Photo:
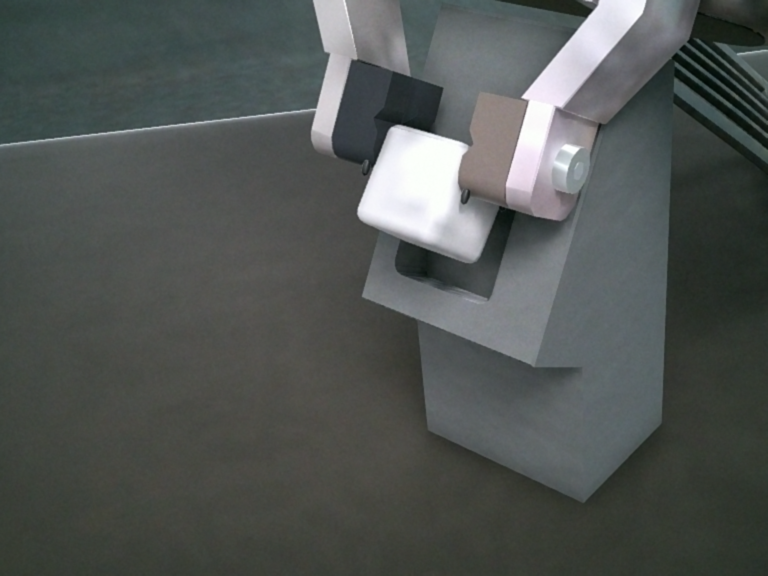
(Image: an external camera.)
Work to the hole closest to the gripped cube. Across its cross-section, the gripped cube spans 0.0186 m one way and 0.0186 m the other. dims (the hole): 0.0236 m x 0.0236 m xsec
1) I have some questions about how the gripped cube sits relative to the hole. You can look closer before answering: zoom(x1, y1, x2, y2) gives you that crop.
zoom(310, 30, 680, 400)
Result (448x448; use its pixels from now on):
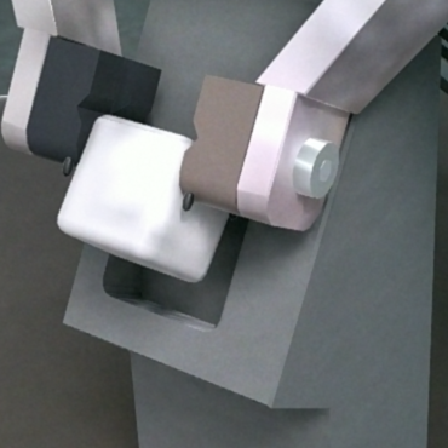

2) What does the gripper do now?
Swing the gripped cube's rear end 10° down in the image, pivoting on its leading end. Shift the gripped cube 4 mm down in the image and 2 mm away from the camera. Then guide it straight in.

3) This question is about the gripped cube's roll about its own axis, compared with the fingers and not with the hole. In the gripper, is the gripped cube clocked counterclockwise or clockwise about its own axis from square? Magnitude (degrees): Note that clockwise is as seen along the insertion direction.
1° clockwise

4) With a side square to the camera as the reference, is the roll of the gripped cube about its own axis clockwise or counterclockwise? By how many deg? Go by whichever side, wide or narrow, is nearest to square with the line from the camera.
8° counterclockwise

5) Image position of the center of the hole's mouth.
(175, 241)

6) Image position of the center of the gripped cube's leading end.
(181, 215)

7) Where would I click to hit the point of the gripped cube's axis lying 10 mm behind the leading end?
(147, 198)

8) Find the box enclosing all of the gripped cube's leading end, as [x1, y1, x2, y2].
[116, 147, 250, 288]

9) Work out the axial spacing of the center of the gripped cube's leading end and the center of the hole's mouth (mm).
3

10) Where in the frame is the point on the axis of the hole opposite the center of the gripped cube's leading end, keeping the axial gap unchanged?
(164, 239)

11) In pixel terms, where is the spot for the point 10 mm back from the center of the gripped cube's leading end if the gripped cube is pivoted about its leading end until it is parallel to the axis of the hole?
(144, 209)

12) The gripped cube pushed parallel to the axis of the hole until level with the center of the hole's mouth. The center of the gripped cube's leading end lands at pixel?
(193, 217)
